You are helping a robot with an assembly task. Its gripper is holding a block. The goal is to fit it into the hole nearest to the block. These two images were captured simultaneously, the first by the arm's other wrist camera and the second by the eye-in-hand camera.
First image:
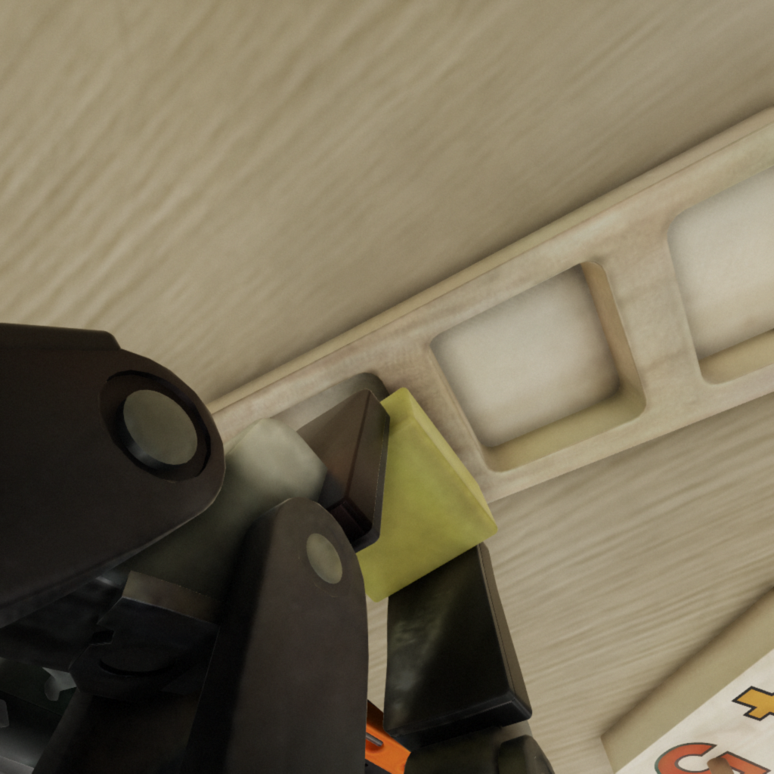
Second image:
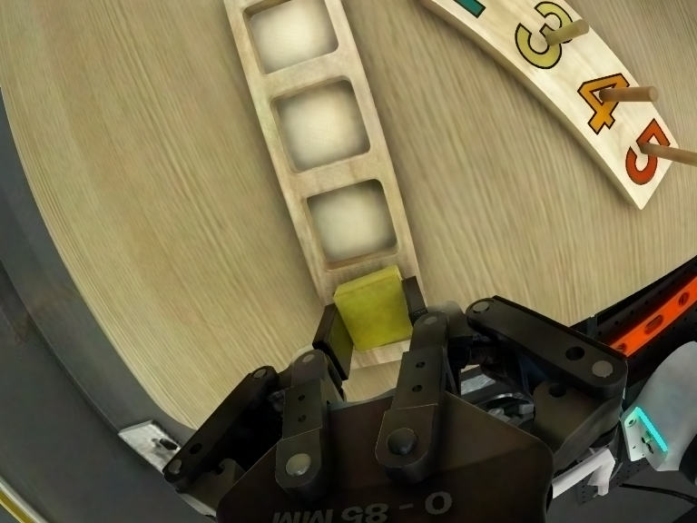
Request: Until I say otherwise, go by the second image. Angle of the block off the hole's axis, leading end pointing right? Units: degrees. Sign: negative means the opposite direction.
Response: +3
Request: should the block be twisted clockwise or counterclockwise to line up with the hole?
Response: clockwise
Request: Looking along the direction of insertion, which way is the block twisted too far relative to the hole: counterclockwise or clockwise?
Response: counterclockwise
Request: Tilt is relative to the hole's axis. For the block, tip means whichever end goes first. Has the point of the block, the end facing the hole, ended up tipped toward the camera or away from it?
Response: Away from it
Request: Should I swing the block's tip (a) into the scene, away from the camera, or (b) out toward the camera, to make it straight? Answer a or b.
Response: b
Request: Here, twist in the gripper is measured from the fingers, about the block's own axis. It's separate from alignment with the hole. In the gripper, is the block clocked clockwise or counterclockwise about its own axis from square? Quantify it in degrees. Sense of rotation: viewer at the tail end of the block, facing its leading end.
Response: Counterclockwise, 1 deg
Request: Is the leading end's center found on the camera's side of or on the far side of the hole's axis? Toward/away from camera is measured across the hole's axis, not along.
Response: Camera's side
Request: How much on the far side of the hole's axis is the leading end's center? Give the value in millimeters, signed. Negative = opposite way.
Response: -11
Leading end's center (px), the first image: (388, 472)
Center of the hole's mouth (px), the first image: (344, 466)
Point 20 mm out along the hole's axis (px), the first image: (331, 523)
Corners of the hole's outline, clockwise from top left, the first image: (234, 434), (374, 366), (449, 496), (320, 547)
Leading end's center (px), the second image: (377, 302)
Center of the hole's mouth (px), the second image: (377, 316)
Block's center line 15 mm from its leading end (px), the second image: (376, 314)
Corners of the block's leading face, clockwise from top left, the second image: (337, 285), (396, 263), (417, 317), (360, 337)
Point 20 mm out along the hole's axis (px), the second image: (378, 336)
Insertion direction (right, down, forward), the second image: [0.06, -0.35, 0.94]
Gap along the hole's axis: 6 mm
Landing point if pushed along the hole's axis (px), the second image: (377, 296)
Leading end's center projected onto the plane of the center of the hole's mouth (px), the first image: (388, 457)
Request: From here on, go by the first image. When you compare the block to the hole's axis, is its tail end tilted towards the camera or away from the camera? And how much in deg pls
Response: Towards, 4 deg
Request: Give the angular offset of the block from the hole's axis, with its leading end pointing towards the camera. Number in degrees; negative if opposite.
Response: -4
